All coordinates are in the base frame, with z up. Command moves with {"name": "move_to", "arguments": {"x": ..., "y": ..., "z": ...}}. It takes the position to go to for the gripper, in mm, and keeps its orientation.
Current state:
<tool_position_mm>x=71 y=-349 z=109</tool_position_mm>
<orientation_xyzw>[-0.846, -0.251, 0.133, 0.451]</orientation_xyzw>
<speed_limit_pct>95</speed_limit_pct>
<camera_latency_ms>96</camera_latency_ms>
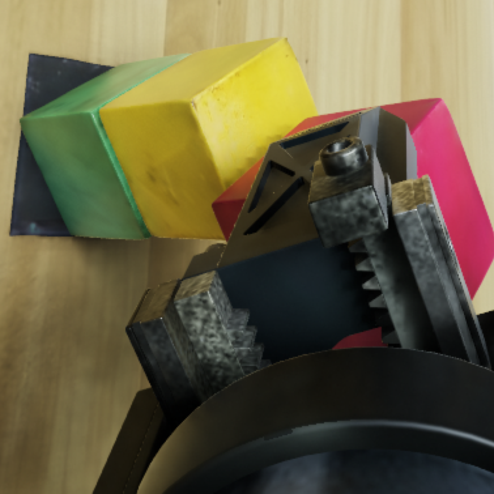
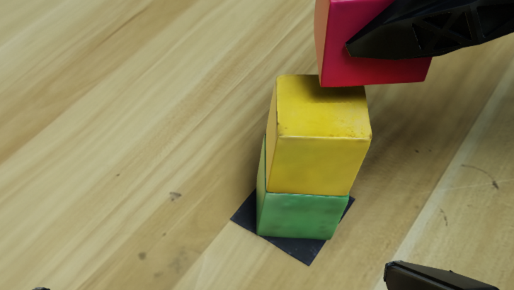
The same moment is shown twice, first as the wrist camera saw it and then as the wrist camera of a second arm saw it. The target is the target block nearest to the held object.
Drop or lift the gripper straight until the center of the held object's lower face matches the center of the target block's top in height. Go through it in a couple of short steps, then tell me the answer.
Now at x=71 y=-349 z=109
Move by x=0 y=0 z=-13
x: 71 + 0 = 71
y: -349 + 0 = -349
z: 109 - 13 = 96
=> {"name": "move_to", "arguments": {"x": 71, "y": -349, "z": 96}}
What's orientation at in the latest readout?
[-0.846, -0.251, 0.133, 0.451]
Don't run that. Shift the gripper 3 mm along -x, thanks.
{"name": "move_to", "arguments": {"x": 68, "y": -349, "z": 109}}
